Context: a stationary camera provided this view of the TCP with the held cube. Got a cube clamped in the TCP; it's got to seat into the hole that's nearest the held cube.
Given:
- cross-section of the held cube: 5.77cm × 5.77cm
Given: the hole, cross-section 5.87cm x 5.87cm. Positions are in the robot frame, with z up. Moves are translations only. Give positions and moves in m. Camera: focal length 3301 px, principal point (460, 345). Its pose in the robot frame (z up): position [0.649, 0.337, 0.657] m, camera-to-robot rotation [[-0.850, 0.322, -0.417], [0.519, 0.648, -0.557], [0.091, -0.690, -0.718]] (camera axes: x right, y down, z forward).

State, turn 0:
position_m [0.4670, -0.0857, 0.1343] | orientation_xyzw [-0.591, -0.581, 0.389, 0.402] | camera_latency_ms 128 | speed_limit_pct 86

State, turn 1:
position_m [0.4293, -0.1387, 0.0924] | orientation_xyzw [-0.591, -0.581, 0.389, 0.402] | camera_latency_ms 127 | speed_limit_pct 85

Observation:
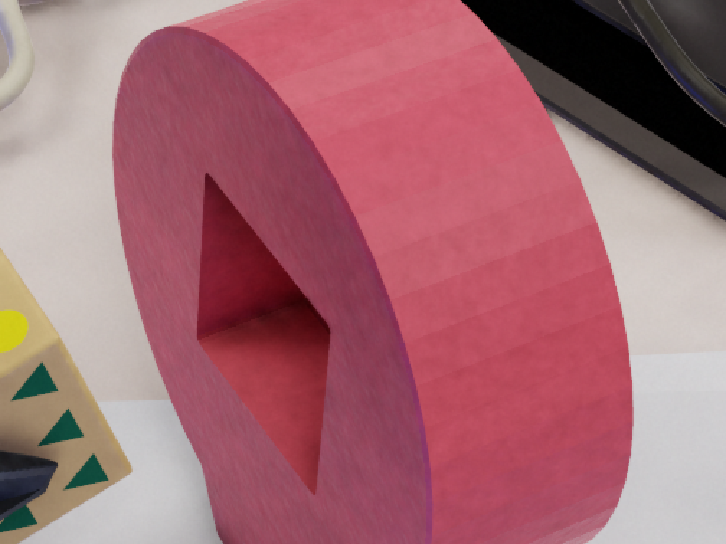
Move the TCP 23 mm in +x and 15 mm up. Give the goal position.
[0.4523, -0.1387, 0.1074]

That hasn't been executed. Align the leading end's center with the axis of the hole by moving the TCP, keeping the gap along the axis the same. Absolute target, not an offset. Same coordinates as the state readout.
[0.4292, -0.1258, 0.0772]
